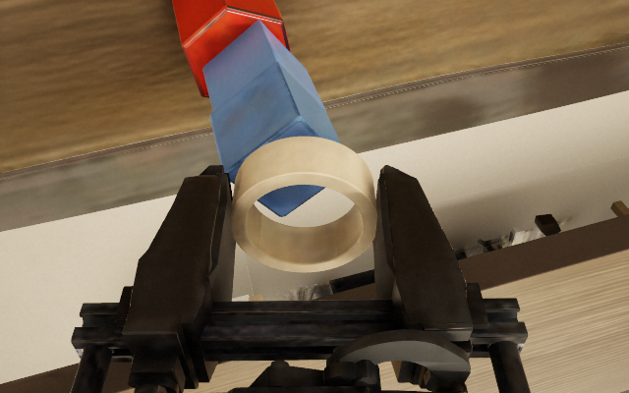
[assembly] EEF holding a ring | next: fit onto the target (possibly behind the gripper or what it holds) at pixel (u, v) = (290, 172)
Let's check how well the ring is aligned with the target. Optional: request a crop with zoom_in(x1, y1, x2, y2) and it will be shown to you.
zoom_in(120, 20, 400, 300)
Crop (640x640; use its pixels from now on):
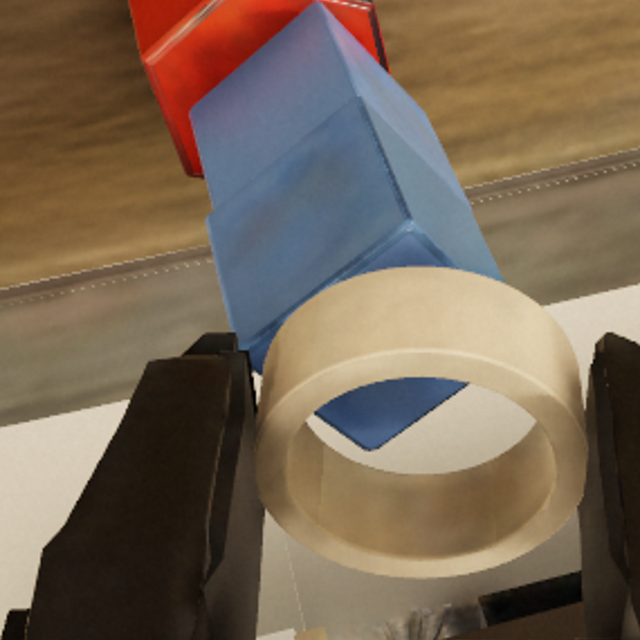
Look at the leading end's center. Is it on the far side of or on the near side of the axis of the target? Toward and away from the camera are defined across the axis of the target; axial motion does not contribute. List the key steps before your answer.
Leading end at [421, 388], target at [389, 350]
Gap along the axis ≈ 7.6 mm
Pushed straight on, it lands at [406, 348]
Its miss has a component of 4.5 px to the far side
Scale that way ≈ 5.35 px/mm
Offset = 4.5 / 5.35 = 0.8 mm
=> far side
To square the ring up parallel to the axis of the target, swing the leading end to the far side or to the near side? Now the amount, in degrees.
near side, 5°
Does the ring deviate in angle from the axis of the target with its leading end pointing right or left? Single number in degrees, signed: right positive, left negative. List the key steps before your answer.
Leading end at [421, 388]
10 mm back along its center line: [421, 444]
If it were straight, that would be at [441, 443]
The difference has a component of 19.6 px left
At about 8.1 px/mm, that's 19.6 / 8.1 = 2.4 mm
Its tail end leans asin(2.4 / 10) = 14° that way, so its leading end points right
=> +14
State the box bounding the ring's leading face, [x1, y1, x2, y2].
[262, 263, 578, 492]
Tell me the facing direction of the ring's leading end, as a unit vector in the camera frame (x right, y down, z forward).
[-0.01, -0.70, 0.71]
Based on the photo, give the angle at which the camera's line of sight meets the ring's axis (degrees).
44°
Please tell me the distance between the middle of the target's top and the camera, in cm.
17.1 cm
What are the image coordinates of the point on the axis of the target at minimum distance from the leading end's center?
[403, 389]
